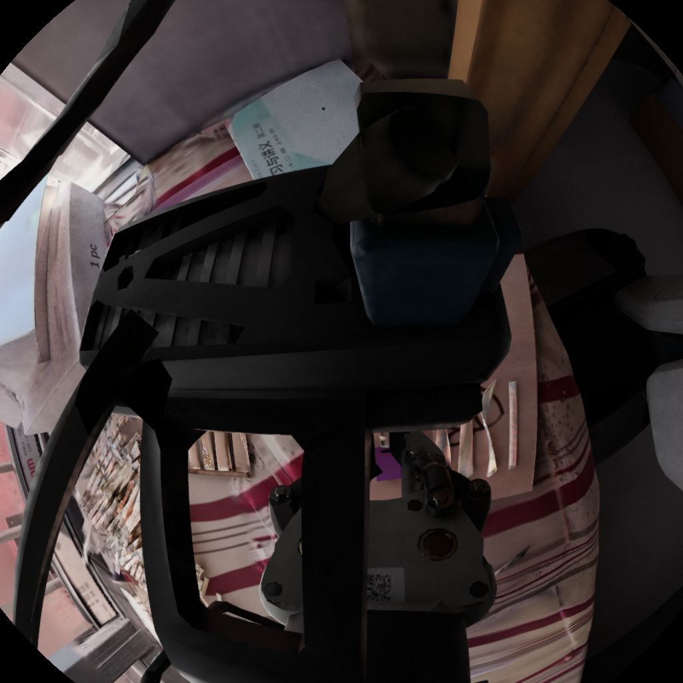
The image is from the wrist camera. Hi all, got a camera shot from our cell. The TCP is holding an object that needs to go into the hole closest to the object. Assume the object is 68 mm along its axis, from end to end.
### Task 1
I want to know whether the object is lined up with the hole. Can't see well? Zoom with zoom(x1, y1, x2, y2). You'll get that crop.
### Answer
zoom(330, 400, 430, 500)
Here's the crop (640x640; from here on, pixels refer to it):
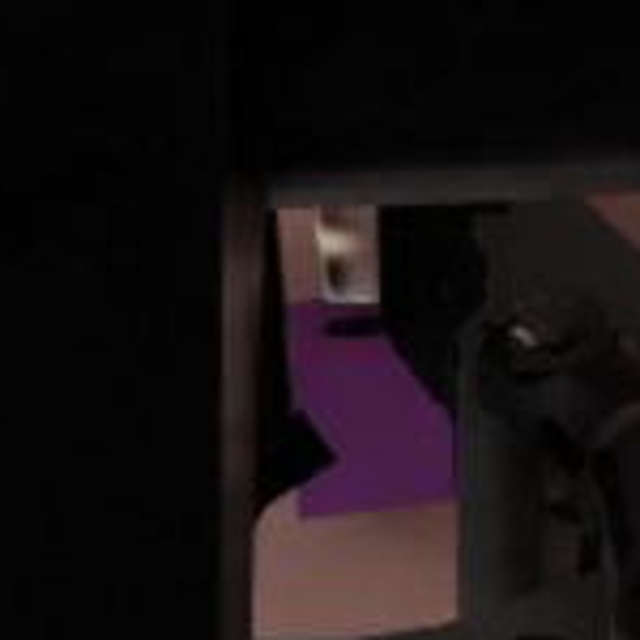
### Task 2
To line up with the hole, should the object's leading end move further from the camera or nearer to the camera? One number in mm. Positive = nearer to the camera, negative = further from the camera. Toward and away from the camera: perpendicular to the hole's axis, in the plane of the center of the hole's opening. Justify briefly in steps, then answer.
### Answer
Leading end at (364, 294), hole at (367, 326)
Gap along the axis ≈ 2.4 mm
Pushed straight in, it lands at (365, 311)
Its miss has a component of 14.9 px further from the camera
Scale that way ≈ 5.54 px/mm
Offset = 14.9 / 5.54 = 2.7 mm
Final answer: +2.7
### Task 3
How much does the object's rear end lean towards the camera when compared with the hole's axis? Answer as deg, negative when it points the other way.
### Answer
+23
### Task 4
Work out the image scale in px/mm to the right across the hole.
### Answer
9.2
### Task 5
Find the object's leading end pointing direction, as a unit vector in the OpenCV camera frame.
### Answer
[0.15, 0.75, 0.64]
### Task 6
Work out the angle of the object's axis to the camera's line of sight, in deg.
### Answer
29
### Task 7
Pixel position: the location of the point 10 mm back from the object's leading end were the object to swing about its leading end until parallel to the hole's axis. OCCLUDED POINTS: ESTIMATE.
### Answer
(361, 221)
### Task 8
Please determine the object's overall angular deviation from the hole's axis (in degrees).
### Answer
23
